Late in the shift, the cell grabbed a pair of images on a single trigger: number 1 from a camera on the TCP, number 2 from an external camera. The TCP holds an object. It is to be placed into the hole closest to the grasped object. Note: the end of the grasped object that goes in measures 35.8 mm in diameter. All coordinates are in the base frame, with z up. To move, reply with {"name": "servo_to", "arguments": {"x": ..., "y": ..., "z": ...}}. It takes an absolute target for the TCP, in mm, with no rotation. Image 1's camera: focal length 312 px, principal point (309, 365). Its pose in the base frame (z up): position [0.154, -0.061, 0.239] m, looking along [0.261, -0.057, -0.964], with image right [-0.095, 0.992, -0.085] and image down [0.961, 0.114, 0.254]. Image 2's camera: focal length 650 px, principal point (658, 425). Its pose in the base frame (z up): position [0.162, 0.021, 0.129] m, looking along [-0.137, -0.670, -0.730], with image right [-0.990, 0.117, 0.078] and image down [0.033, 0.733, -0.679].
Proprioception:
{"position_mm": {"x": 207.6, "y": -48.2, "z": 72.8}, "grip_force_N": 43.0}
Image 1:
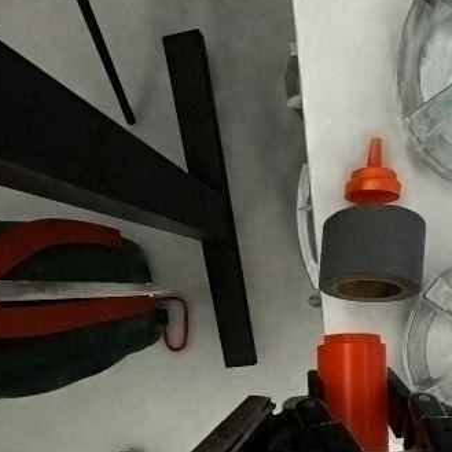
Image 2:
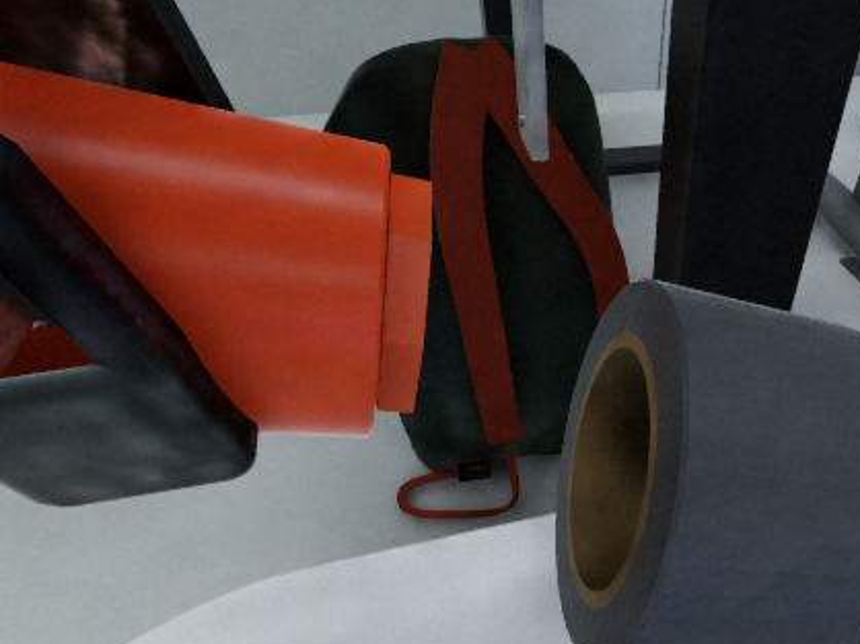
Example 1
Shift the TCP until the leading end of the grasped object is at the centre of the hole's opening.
{"name": "servo_to", "arguments": {"x": 184.0, "y": -40.1, "z": 47.8}}

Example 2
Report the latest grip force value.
43.0 N
